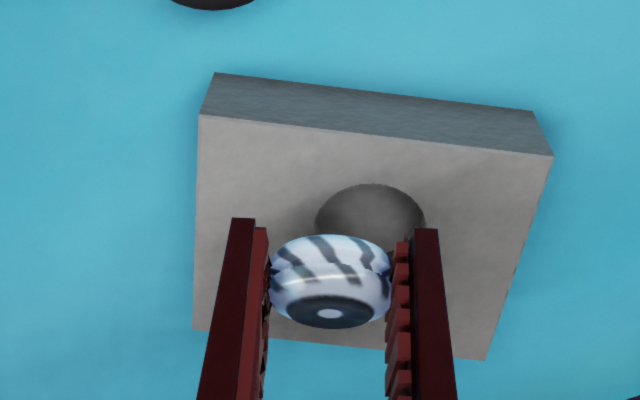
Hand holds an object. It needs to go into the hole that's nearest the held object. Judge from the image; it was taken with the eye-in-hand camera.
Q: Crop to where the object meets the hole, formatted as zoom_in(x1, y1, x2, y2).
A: zoom_in(120, 20, 500, 400)
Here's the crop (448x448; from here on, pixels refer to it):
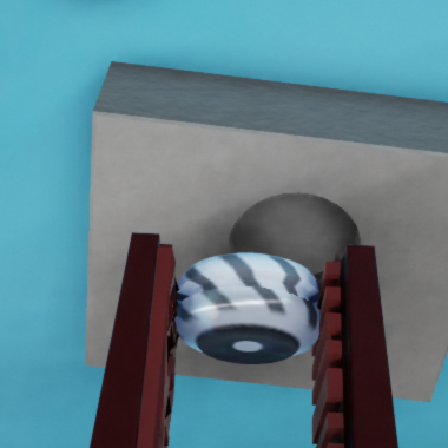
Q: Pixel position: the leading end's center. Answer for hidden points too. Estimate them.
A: (250, 274)
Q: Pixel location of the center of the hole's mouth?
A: (294, 249)
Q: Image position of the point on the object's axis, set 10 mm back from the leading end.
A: (247, 334)
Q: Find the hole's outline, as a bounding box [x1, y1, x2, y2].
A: [227, 192, 360, 301]
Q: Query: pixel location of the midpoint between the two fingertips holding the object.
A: (249, 280)
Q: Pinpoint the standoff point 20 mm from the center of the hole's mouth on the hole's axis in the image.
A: (297, 322)
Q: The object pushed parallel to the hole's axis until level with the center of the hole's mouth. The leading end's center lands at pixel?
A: (251, 208)
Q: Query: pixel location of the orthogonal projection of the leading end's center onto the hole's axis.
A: (297, 317)
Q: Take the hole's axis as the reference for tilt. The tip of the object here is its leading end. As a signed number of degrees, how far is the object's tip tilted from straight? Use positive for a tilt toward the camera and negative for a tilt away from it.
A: +26.6°
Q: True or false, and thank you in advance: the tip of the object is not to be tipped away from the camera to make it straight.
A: False
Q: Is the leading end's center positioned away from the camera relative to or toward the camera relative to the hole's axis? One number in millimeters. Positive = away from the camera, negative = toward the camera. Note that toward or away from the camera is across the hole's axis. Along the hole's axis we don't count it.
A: -8.8
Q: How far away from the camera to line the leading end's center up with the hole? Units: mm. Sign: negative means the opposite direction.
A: 8.8
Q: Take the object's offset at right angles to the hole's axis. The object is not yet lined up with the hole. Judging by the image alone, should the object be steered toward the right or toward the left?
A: Toward the right
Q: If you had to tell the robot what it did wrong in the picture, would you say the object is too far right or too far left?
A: I'd say it's too far left.
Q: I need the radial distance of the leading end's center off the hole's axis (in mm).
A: 11.5
